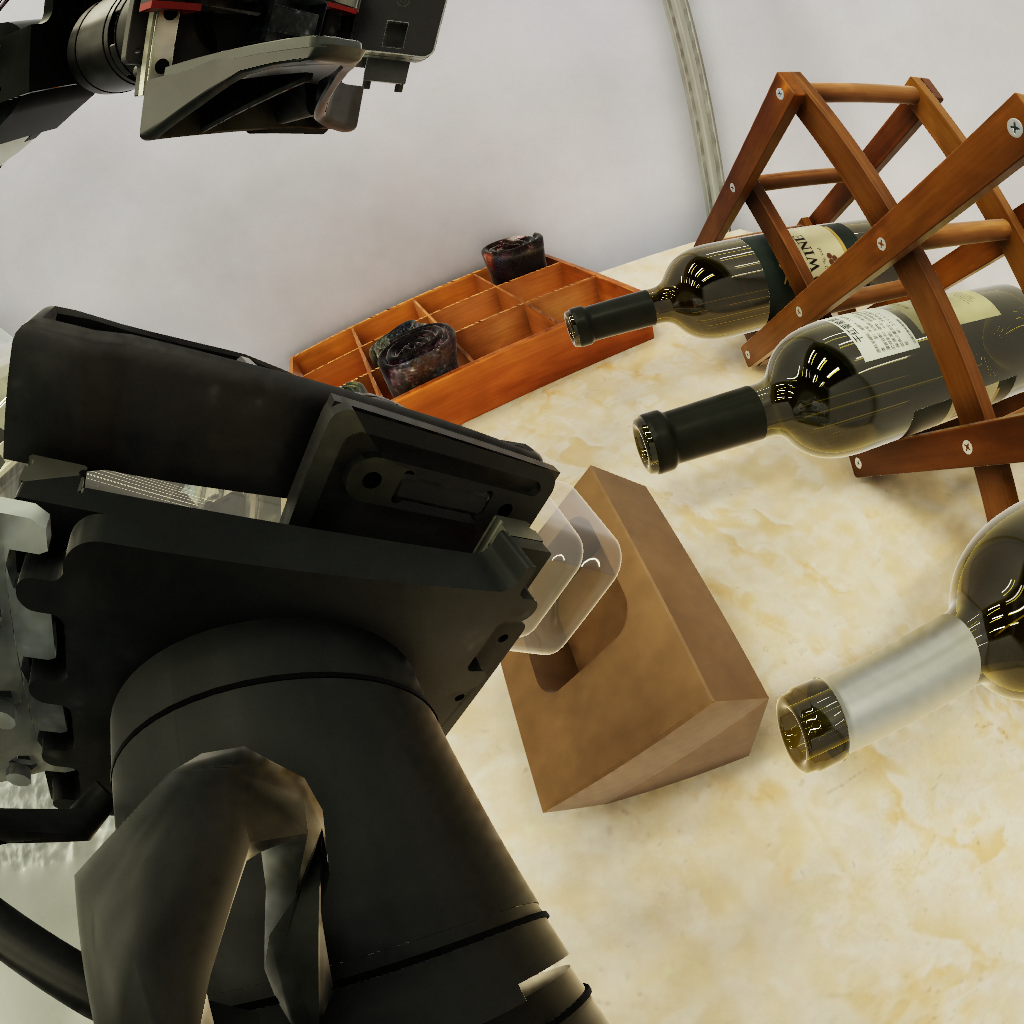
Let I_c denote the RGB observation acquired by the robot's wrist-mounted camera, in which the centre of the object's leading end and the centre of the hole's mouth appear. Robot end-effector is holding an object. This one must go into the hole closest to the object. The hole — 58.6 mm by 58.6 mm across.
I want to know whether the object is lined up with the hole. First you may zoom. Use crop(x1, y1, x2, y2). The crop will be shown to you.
crop(310, 280, 740, 710)
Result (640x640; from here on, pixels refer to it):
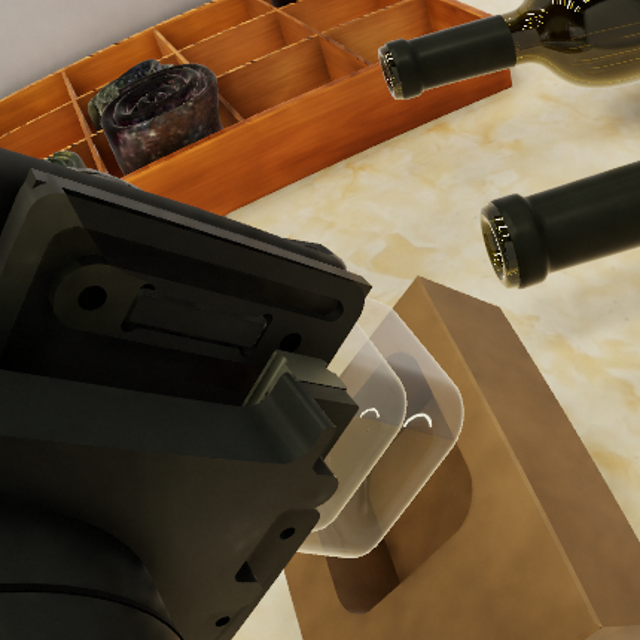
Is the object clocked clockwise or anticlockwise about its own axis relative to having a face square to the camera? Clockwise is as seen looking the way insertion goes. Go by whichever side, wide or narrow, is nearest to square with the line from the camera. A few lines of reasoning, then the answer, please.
Across its leading end, its midline runs from [325, 500] to [429, 352]
Square to the camera, that would run from [351, 524] to [399, 335]
So it's rolled about 31° clockwise
=> clockwise
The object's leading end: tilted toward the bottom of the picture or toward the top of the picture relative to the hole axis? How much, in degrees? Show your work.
Leading end at [375, 430]
10 mm back along its center line: [346, 422]
If it were straight, that would be at [345, 423]
The difference has a component of 0.8 px toward the top of the picture
At about 3.86 px/mm, that's 0.8 / 3.86 = 0.2 mm
Its back end leans asin(0.2 / 10) = 1° that way, so its leading end points toward the bottom of the picture
=> 1° down
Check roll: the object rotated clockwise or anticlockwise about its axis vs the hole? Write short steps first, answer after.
Across its leading end, its midline runs from [325, 500] to [429, 352]
Matched to the hole, that would run from [320, 488] to [436, 363]
So it's rolled about 10° anticlockwise
=> anticlockwise
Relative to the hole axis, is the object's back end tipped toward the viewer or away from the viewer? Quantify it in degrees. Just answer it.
3° toward
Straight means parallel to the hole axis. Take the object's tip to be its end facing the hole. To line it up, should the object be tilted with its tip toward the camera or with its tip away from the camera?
Tilt it 3° with its tip toward the camera.
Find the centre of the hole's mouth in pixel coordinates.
[377, 483]
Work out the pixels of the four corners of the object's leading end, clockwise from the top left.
[386, 299], [481, 415], [362, 569], [294, 440]
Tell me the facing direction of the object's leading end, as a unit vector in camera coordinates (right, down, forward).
[0.80, 0.25, 0.54]
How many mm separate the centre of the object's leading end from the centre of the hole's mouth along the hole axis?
5.3 mm
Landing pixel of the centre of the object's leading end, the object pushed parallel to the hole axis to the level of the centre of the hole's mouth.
[390, 433]
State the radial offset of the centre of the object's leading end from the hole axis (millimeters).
14.0
